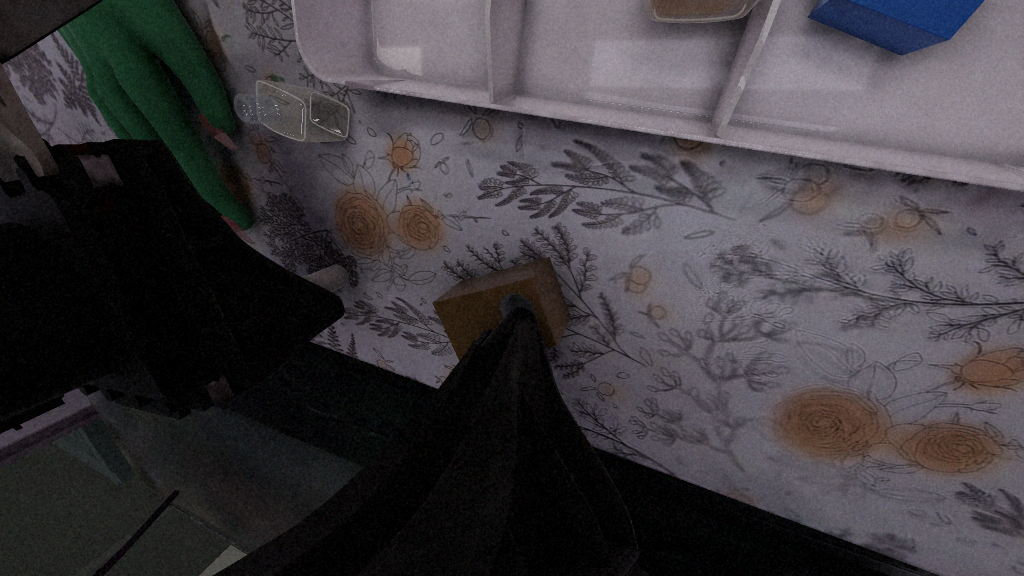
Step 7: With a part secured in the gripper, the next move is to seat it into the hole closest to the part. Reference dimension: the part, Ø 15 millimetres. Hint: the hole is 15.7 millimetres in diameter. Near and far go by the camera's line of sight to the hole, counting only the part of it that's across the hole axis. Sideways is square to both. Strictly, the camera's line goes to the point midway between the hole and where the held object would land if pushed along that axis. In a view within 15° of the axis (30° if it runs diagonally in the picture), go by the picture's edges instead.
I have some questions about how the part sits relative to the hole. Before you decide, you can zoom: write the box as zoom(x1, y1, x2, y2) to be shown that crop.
zoom(450, 270, 590, 410)
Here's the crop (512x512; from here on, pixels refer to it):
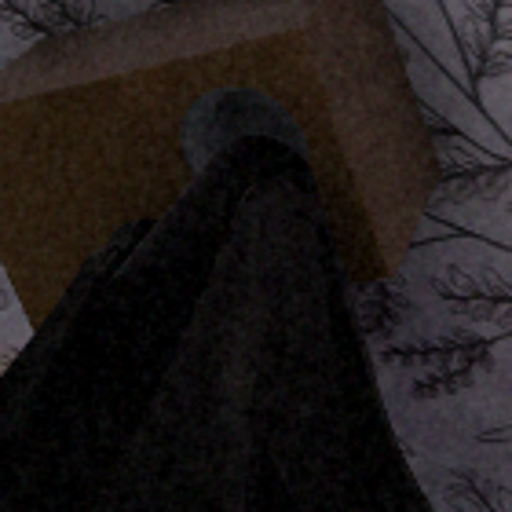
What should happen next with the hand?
Swing the part's tail end 6° farther from the camera, pivoting on its leading end. Shift the part 5 mm left and 3 mm closer to the camera. Then push it straight in.
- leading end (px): (260, 191)
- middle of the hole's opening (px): (243, 149)
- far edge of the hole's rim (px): (213, 190)
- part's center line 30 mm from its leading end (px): (181, 307)
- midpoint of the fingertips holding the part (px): (172, 197)
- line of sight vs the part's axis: 29°
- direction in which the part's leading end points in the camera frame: [0.30, -0.31, 0.90]
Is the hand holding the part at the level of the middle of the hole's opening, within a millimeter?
yes
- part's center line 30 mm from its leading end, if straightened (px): (166, 325)
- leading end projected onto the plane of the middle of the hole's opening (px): (263, 187)
